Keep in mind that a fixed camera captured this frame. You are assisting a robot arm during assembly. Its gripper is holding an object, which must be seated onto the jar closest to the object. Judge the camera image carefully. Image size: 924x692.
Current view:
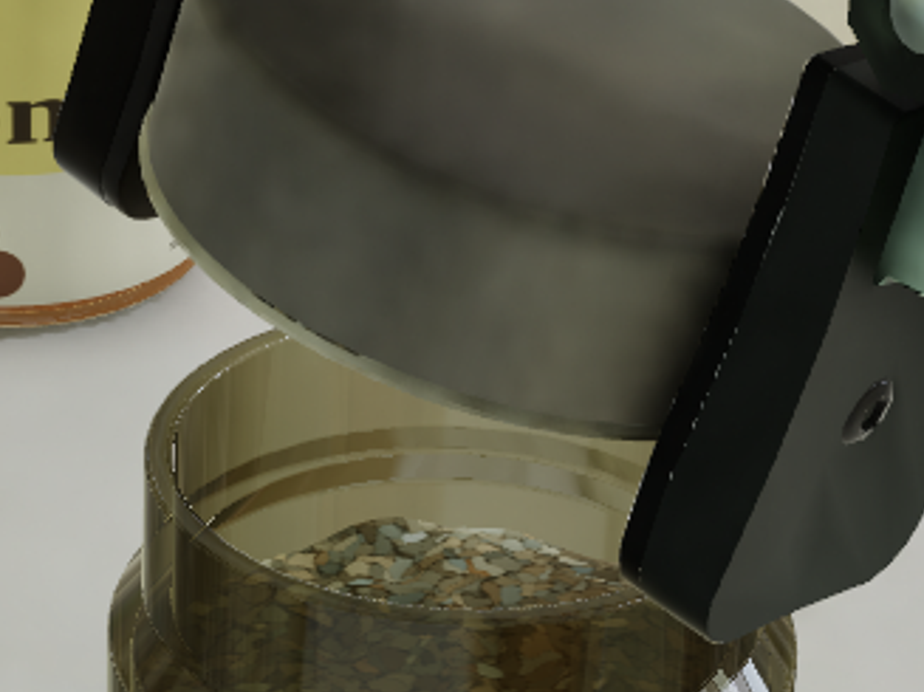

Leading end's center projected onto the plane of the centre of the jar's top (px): (487, 419)
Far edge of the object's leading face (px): (504, 71)
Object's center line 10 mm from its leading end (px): (541, 95)
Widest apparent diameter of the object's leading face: 739 px
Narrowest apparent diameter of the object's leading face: 340 px
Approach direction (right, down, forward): [-0.05, 0.88, 0.48]
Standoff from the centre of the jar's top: 13.0 mm
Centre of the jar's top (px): (460, 452)
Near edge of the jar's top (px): (451, 623)

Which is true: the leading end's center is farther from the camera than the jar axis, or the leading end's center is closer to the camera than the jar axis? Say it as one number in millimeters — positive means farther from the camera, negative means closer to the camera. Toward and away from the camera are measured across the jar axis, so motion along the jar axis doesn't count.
4.2

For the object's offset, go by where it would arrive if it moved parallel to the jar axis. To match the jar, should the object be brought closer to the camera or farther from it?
Closer
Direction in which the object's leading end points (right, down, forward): [-0.28, 0.84, 0.47]
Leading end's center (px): (496, 235)

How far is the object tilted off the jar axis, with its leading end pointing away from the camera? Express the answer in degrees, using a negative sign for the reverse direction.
0.6
